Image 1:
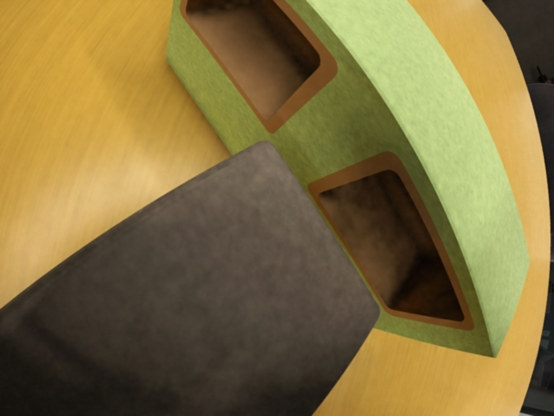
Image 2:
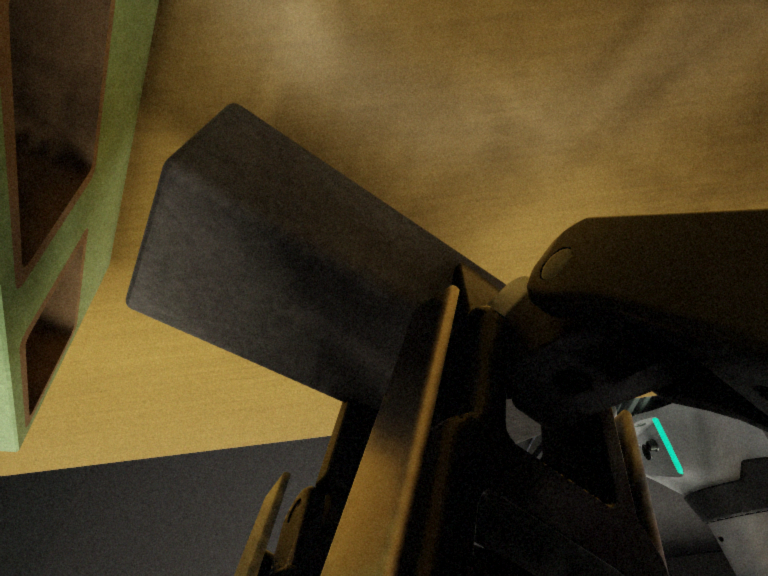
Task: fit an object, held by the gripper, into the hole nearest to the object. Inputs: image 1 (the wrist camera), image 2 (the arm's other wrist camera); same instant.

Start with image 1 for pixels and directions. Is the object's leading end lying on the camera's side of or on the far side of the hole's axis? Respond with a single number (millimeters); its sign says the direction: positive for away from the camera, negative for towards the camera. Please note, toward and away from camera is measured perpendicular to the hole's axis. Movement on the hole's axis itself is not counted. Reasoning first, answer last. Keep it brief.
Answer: Image 1: leading end at [293, 243], hole at [392, 257]
Image 2: leading end at [173, 206], hole at [66, 113]
Let g be the gap along the axis, d the offset away from image 1's camera, and s the offset to the right in image 1
s ≈ -22.2 mm
In image 1 it looks 12.9 mm out along the axis: 0.83 g + 0.54 d + 0.09 s = 12.9
In image 2 it looks 10.6 mm across the axis (down is positive): -0.9 d - 0.44 s = 10.6
Solving: g = 18.6 mm, d = -0.9 mm
Answer: -0.9

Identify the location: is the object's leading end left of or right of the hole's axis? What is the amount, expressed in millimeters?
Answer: left, 22.2 mm

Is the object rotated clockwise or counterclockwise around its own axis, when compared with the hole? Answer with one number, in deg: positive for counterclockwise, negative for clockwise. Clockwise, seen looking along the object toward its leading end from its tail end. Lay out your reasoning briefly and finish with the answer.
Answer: Across its leading end, its midline runs from [238, 163] to [340, 311]
Matched to the hole, that would run from [239, 163] to [340, 311]
So it's rolled about 0°
Answer: 0

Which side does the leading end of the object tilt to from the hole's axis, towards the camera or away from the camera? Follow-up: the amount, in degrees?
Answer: away, 12°

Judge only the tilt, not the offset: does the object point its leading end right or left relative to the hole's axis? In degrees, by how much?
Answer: left, 5°

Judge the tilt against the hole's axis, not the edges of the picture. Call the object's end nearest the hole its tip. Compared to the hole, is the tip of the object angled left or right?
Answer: Left.
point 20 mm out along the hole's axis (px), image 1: [349, 309]
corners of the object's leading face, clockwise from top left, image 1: [216, 184], [272, 133], [386, 311], [305, 309]
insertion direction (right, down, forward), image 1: [0.72, -0.57, 0.40]
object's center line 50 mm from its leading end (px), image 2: [350, 300]
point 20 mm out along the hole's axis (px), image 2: [192, 166]
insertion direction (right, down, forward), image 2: [-0.83, -0.29, -0.48]
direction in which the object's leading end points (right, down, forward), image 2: [-0.82, -0.46, -0.34]
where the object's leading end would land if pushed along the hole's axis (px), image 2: [80, 172]
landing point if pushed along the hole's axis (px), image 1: [338, 203]
